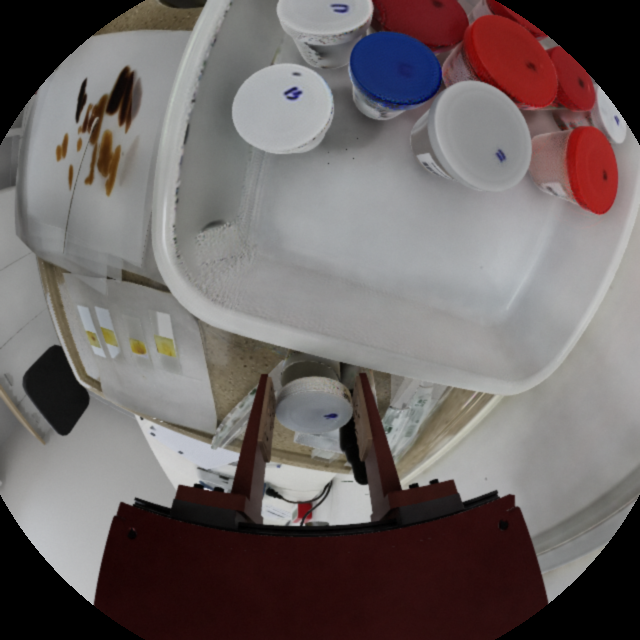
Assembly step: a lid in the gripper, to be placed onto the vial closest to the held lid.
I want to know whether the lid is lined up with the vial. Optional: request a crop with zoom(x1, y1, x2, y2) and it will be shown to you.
zoom(230, 300, 380, 450)
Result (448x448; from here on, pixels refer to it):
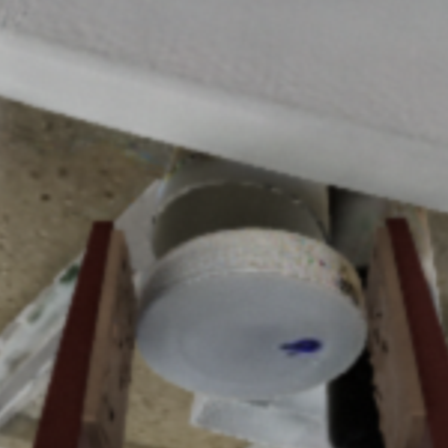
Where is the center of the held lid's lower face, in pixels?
(250, 303)
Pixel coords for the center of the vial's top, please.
(238, 248)
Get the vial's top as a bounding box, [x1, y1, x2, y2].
[148, 180, 329, 305]
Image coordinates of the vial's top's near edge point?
(244, 180)
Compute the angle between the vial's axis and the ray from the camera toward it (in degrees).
47
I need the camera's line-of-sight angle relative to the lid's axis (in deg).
52
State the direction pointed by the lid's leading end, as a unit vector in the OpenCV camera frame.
[-0.04, -0.56, 0.83]
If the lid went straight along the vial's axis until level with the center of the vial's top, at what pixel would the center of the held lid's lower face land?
(257, 232)
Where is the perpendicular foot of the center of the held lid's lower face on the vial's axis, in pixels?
(230, 318)
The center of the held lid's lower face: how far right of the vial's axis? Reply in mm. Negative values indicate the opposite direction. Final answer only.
3.6
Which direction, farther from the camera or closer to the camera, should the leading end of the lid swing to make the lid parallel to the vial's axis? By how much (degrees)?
2° farther
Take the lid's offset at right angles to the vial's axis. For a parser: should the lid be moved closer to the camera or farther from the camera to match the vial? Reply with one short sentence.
It should be moved farther from the camera.
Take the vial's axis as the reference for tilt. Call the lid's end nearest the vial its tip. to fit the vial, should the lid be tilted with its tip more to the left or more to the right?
right
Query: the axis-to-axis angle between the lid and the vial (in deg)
6
